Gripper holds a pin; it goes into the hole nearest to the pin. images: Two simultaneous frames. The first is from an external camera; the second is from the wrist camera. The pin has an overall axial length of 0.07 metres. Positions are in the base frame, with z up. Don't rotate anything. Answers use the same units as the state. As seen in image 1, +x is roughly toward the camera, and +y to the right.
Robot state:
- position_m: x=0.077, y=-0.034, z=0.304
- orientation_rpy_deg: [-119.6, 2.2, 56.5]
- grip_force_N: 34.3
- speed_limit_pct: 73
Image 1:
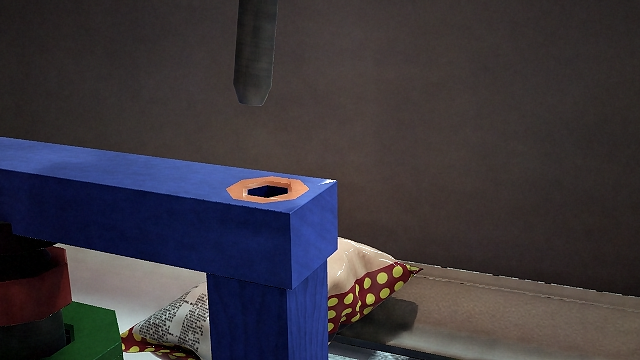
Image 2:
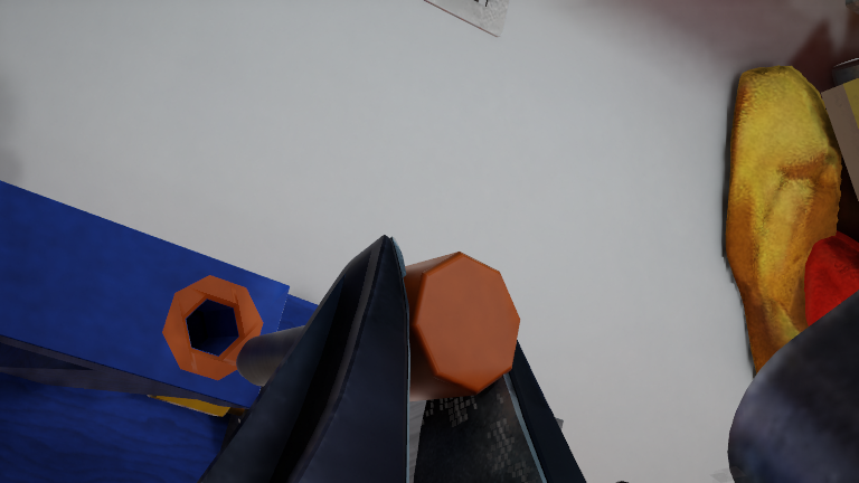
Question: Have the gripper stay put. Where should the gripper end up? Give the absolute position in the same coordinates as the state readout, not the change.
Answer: x=0.077, y=-0.034, z=0.304
